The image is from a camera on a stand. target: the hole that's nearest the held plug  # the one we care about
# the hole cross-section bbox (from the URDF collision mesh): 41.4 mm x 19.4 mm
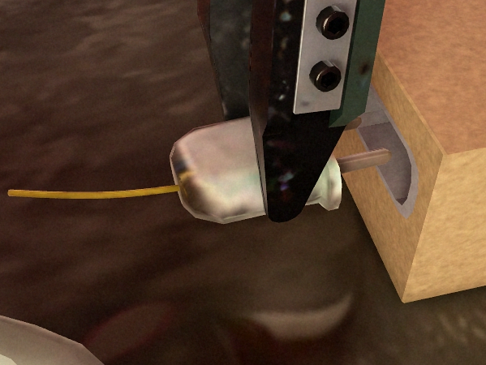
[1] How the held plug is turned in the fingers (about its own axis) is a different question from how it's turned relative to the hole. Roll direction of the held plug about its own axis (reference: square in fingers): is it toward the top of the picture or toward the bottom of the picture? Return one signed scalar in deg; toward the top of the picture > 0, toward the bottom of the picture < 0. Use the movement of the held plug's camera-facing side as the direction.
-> 1.3
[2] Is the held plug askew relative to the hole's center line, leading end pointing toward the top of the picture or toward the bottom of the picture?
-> Up
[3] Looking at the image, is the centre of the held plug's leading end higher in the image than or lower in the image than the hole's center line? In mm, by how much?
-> Higher, 0.6 mm
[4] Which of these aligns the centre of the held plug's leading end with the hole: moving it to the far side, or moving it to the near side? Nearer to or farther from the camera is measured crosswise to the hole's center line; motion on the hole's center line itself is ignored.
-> Far side
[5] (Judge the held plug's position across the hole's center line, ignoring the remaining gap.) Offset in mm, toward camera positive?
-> 14.4 mm
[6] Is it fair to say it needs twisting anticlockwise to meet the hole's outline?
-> No
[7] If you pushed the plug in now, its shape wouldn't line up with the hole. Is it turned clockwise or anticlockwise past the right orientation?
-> It's turned anticlockwise past it.
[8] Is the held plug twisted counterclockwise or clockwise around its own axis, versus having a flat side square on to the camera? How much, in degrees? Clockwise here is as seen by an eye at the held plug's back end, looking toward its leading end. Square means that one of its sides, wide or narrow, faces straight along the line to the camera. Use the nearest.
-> Clockwise, 35.9°
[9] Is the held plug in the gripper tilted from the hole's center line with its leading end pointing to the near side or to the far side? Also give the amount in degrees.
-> Far side, 3.0°
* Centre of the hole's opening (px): [379, 137]
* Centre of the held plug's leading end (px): [374, 136]
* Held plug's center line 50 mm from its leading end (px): [186, 178]
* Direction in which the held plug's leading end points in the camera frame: [0.96, -0.22, 0.14]
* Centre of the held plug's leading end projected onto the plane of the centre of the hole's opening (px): [398, 131]
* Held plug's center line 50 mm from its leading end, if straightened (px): [184, 172]
